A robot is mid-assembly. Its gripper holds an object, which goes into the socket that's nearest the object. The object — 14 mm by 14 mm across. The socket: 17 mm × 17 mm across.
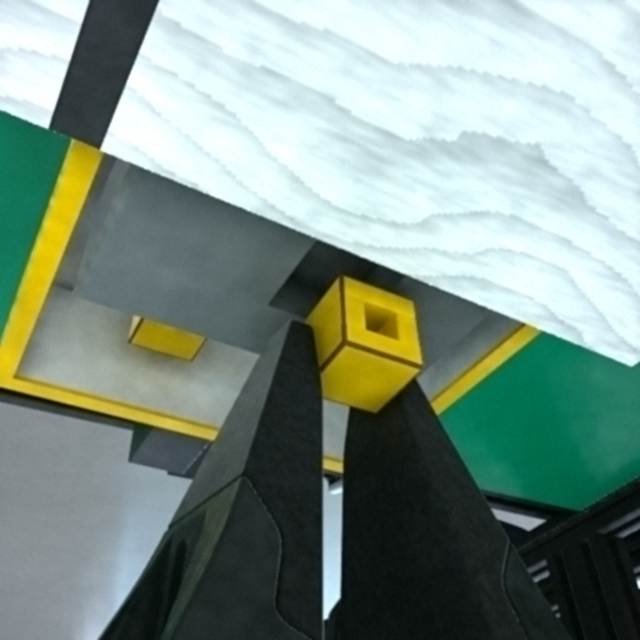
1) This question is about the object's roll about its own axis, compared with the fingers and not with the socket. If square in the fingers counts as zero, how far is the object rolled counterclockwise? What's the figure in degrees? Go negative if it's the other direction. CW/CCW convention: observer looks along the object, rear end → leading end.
2
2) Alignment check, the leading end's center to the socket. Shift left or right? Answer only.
left
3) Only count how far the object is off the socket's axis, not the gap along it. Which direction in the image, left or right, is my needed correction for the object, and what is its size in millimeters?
Left, 3 mm
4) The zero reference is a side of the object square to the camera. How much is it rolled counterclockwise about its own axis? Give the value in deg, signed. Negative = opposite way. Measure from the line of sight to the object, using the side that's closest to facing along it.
-33
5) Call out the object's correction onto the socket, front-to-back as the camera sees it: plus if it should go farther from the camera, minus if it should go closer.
-2 mm
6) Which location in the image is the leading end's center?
[356, 312]
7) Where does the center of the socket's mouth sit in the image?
[335, 290]
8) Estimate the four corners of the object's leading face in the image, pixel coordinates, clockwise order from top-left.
[340, 272], [415, 300], [371, 348], [300, 325]
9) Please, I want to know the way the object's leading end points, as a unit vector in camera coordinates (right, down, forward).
[-0.02, -0.75, 0.66]
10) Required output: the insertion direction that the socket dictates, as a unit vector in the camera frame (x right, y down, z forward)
[-0.04, -0.75, 0.66]
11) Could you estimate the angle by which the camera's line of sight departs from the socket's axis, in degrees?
47°
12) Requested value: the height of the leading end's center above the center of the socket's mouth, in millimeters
4 mm
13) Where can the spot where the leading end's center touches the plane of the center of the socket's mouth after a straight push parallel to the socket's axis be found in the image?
[355, 296]
